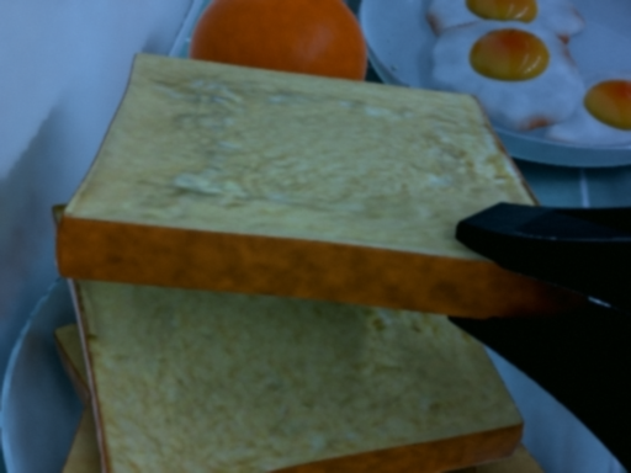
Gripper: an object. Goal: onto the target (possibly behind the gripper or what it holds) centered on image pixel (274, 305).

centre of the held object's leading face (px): (312, 193)
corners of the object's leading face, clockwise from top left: (123, 94), (478, 138), (574, 332), (58, 278)
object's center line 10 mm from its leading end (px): (318, 160)
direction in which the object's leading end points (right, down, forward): [-0.15, 0.87, 0.47]
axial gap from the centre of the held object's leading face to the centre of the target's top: 35 mm
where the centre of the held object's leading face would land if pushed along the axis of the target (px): (302, 285)
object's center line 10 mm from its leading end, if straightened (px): (315, 164)

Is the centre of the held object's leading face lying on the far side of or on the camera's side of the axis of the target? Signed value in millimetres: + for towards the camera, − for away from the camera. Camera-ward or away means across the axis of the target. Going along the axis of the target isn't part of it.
-9

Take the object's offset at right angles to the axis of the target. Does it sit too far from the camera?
Yes.

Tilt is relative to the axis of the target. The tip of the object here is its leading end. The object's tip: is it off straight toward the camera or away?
Toward, by 14°.

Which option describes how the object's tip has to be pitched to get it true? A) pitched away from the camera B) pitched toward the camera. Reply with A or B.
A

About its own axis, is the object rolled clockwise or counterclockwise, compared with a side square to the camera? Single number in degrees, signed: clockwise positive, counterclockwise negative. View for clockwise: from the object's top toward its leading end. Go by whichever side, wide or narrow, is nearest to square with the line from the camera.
-7

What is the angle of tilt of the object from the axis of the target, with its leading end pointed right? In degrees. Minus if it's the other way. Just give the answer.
-3

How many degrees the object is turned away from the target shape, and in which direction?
15° clockwise

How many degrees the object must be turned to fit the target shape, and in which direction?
15° counterclockwise
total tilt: 14°
